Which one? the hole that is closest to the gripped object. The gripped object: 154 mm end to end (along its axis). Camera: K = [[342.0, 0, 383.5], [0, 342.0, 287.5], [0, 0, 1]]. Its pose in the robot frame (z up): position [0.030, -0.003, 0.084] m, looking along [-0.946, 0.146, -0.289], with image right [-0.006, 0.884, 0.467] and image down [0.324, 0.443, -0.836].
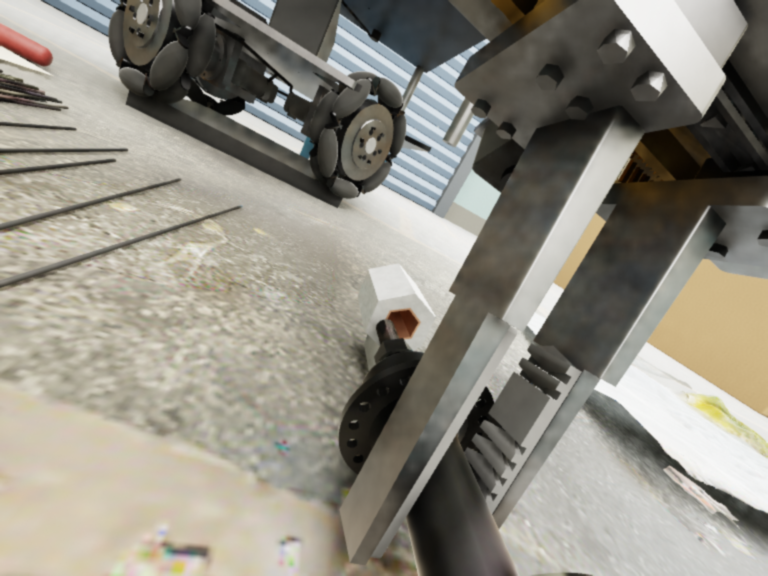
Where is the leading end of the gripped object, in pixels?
(384, 326)
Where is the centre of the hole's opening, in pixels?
(400, 324)
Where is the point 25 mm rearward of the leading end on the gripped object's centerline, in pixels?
(396, 362)
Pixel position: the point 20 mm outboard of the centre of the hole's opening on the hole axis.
(411, 352)
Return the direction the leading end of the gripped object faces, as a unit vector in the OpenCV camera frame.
[-0.17, -0.40, 0.90]
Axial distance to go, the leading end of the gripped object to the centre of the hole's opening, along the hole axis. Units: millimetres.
1 mm
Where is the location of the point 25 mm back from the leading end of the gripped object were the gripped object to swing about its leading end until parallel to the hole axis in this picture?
(396, 362)
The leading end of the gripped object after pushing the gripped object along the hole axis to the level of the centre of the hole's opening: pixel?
(384, 324)
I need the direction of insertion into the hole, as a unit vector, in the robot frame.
[-0.98, -0.18, 0.00]
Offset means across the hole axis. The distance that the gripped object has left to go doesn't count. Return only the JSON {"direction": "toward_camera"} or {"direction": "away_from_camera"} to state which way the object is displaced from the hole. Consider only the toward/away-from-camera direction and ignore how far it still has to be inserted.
{"direction": "toward_camera"}
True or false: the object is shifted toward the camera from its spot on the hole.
True
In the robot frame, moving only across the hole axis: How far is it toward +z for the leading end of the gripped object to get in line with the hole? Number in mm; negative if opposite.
3
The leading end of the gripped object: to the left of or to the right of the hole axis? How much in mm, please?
7 mm left
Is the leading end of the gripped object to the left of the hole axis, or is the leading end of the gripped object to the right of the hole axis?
left
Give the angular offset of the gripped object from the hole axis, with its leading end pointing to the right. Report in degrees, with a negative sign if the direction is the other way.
-1
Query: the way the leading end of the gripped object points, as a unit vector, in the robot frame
[-0.98, -0.19, 0.00]
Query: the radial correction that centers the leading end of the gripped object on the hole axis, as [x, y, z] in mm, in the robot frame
[-1.2, 6.5, 2.6]
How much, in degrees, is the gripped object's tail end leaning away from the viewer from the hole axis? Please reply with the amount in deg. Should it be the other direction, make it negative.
1
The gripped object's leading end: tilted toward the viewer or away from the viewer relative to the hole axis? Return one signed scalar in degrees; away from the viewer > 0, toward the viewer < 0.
-1
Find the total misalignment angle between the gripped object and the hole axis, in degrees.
1
